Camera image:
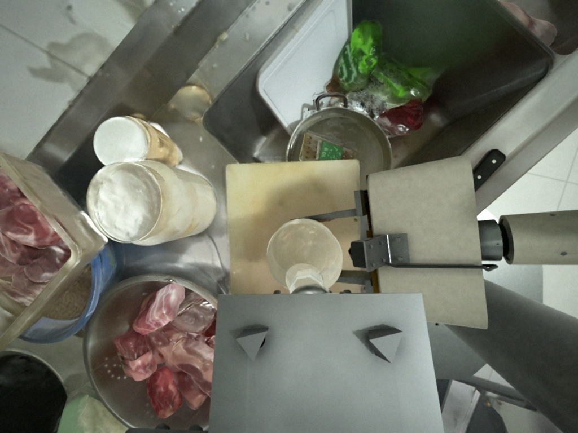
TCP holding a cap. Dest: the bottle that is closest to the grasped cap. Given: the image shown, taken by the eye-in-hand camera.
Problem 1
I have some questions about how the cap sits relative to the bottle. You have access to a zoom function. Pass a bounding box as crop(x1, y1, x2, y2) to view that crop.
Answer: crop(280, 260, 380, 360)
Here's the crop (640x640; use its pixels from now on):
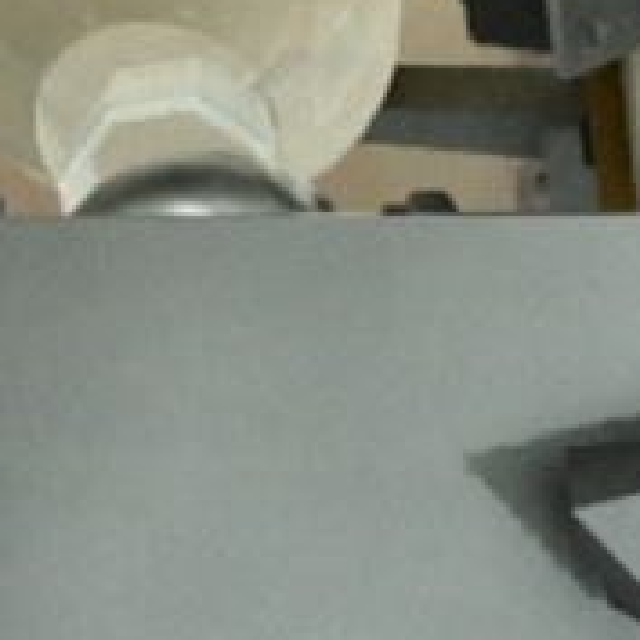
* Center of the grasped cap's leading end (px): [207, 302]
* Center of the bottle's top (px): [172, 208]
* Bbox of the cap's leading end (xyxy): [42, 149, 375, 448]
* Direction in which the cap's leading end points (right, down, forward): [0.08, -0.20, 0.98]
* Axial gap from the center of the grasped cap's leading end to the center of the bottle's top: 24.2 mm
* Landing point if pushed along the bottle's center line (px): [210, 207]
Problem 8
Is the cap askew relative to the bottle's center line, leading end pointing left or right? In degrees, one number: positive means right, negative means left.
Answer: -2
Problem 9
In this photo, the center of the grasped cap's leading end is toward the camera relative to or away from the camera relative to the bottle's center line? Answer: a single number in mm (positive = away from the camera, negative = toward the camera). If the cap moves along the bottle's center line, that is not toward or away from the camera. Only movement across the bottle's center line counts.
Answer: -0.5
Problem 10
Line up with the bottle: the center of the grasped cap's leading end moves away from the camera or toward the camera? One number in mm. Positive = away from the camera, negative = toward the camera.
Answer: 0.5
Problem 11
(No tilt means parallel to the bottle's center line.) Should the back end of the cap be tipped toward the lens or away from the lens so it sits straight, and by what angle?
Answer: Toward the lens, 9°
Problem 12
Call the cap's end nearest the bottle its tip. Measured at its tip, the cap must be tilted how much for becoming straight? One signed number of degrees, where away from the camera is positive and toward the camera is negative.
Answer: +9°
